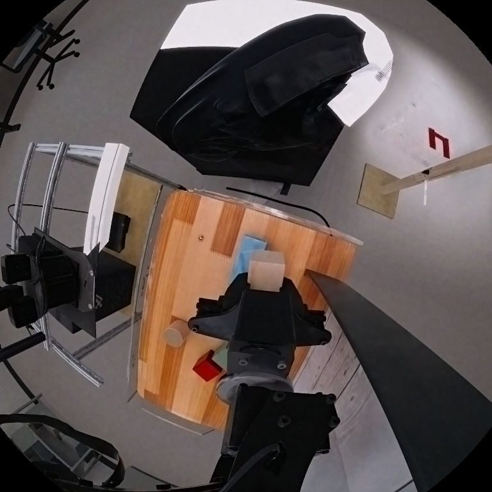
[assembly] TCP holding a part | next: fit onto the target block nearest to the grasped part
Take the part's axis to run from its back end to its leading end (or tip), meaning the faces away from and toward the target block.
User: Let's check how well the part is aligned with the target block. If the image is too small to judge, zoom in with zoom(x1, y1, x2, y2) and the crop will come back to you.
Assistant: zoom(190, 180, 340, 330)
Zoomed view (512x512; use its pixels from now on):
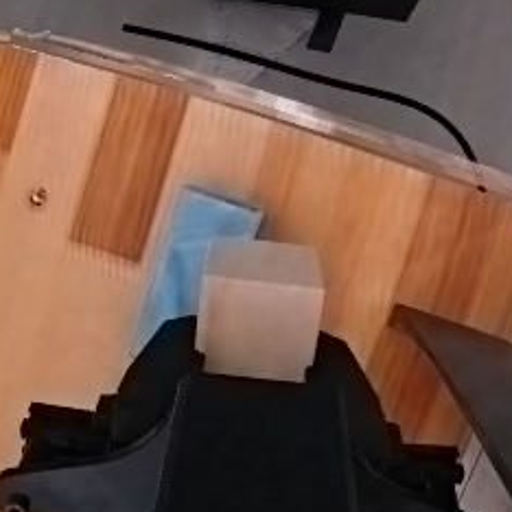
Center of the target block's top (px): [195, 286]
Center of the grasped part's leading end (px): [251, 339]
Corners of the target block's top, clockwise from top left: [181, 182], [268, 211], [209, 386], [126, 358]
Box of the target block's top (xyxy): [126, 182, 268, 386]
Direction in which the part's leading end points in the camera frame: [0.11, -0.33, 0.94]
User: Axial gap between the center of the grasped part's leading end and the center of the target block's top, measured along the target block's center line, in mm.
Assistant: Can't tell exactly when looking along the axis: roughly 12 to 36 mm. A side view would settle it.
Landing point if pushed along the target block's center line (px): [255, 319]
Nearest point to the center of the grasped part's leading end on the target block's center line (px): [184, 301]
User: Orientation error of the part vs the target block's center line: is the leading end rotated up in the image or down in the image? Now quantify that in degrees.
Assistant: Up, 15 degrees
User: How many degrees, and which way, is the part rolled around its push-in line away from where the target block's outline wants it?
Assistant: 11° counterclockwise.
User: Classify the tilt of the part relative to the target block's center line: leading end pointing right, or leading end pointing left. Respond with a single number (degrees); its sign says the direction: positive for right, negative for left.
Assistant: -1
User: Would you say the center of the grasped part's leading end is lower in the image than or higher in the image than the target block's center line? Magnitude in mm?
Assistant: Lower, 10.4 mm
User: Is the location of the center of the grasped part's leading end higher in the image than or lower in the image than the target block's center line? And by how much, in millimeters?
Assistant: Lower, 10.4 mm
